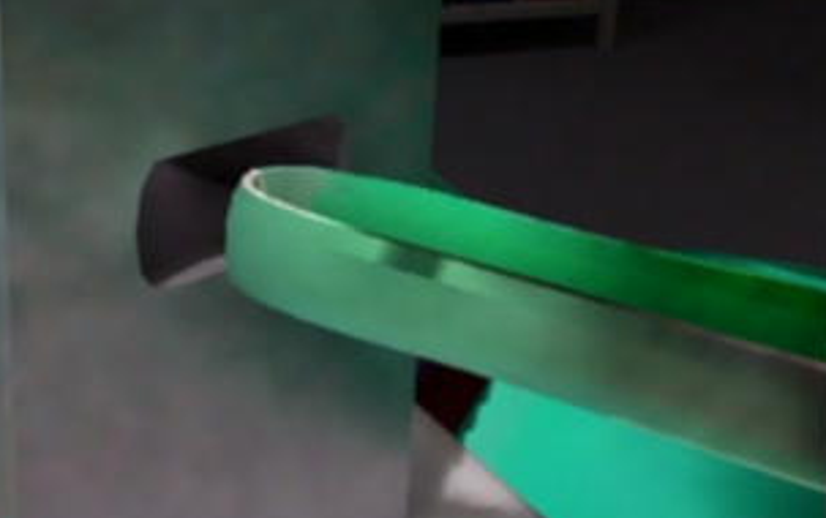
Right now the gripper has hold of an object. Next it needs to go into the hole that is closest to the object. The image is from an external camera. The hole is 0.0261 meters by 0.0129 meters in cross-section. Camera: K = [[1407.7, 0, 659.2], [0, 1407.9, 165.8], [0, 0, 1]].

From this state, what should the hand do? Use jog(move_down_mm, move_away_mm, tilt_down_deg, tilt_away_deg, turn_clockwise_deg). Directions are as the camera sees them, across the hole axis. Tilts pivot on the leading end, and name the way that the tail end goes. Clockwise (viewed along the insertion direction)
jog(-1.7, 3.1, 6, -13, -8)
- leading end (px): (237,214)
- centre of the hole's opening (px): (250,199)
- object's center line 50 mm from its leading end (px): (759,362)
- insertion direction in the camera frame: [-0.84, -0.27, 0.47]
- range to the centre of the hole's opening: 13.9 cm
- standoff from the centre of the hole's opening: 2 mm
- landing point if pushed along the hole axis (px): (220,207)
